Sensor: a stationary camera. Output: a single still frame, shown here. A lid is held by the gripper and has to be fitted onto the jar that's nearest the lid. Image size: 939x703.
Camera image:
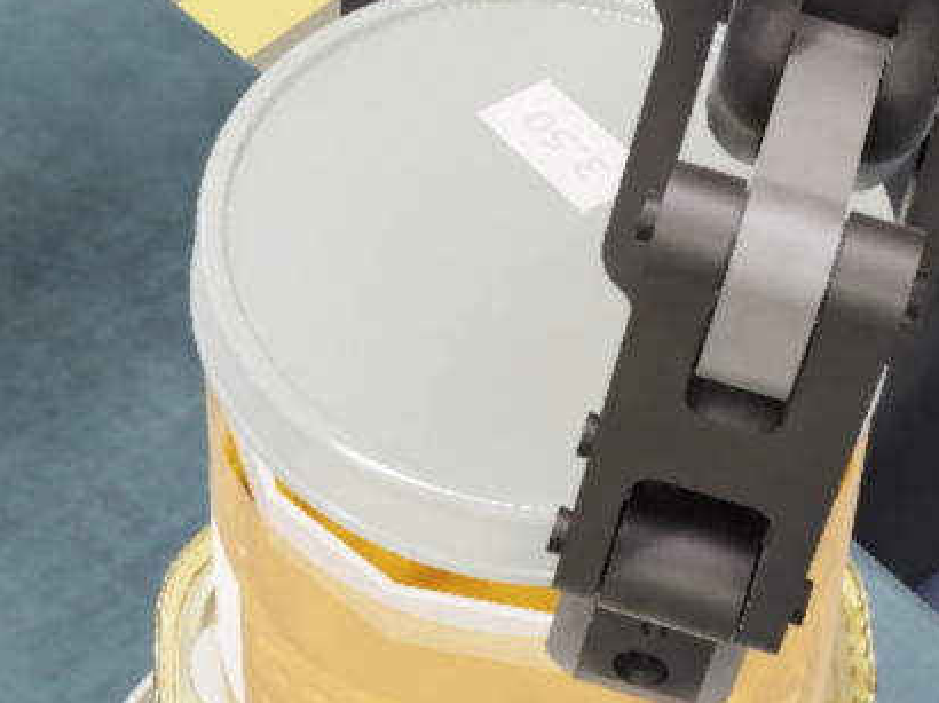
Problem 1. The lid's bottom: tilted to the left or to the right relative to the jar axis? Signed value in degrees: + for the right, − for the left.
-3
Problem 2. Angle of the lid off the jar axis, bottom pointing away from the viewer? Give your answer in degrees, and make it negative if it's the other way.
-2
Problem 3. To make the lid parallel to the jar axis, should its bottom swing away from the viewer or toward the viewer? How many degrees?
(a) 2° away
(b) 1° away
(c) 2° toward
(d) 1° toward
a
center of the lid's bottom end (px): (541, 299)
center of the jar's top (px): (539, 359)
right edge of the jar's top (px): (849, 377)
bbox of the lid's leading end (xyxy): [192, 42, 888, 586]
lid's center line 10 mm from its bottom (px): (549, 247)
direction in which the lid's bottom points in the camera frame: [-0.08, 0.60, 0.79]
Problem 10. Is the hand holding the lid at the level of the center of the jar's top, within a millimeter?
no
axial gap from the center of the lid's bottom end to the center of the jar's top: 12 mm
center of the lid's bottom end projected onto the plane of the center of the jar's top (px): (537, 357)
